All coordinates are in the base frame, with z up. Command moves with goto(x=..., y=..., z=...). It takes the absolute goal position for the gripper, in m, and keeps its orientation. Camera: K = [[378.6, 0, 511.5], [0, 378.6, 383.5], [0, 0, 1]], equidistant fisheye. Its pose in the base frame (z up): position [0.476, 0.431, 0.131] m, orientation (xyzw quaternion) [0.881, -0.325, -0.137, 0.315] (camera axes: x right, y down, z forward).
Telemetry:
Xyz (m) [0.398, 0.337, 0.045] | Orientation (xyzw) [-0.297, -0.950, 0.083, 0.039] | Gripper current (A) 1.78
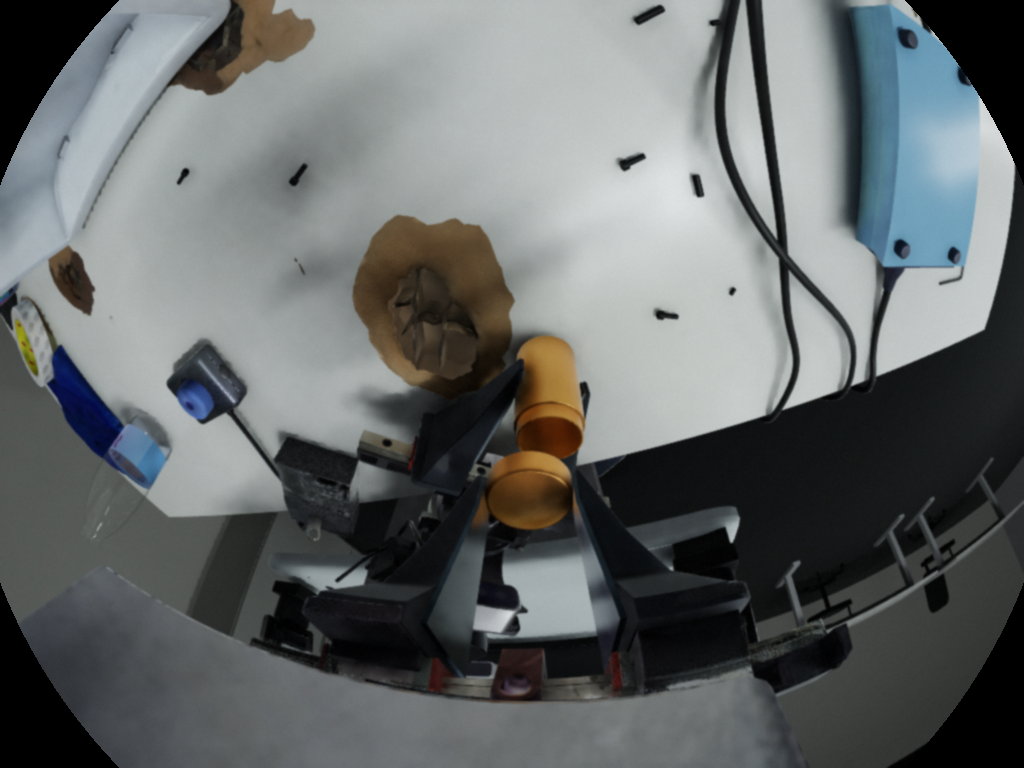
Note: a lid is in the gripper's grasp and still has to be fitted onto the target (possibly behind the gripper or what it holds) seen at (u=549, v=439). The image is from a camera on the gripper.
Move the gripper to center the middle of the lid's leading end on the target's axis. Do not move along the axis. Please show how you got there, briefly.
Now at [0.398, 0.337, 0.045]
Move by [0.004, -0.010, 0.000]
x: 0.398 + 0.004 = 0.402
y: 0.337 - 0.010 = 0.327
z: 0.045 + 0.000 = 0.045
=> goto(x=0.402, y=0.327, z=0.045)
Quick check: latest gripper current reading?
1.78 A
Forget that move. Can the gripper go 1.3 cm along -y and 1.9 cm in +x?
goto(x=0.417, y=0.324, z=0.045)
